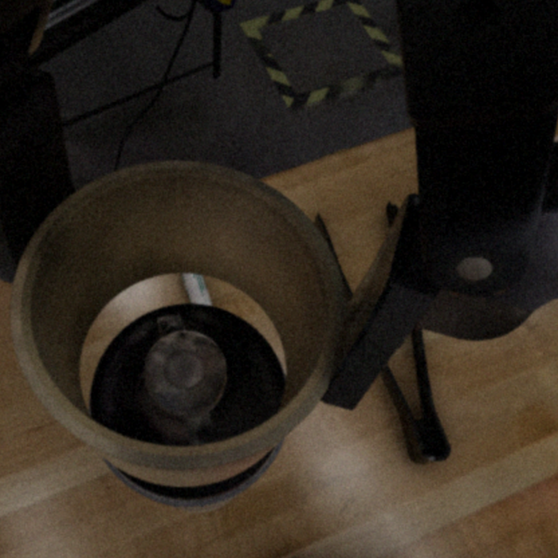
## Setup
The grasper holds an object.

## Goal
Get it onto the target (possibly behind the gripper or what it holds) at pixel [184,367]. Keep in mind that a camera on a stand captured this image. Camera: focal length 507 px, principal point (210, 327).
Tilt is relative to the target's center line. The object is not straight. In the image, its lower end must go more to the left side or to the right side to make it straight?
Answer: right
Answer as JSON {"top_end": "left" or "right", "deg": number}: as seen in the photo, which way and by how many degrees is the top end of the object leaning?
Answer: {"top_end": "right", "deg": 2}
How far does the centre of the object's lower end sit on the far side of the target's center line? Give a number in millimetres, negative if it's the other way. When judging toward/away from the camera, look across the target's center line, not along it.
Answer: -1
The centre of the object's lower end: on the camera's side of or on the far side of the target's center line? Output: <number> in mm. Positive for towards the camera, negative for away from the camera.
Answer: 1
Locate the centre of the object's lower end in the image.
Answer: (183, 365)
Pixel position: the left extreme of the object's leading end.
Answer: (65, 383)
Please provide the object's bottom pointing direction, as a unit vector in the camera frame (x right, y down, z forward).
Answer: [-0.04, 0.36, 0.93]
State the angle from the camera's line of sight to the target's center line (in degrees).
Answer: 16 degrees
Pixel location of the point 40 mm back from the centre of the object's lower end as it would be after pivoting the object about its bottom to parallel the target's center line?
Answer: (174, 308)
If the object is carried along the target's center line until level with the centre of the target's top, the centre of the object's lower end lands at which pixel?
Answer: (184, 370)
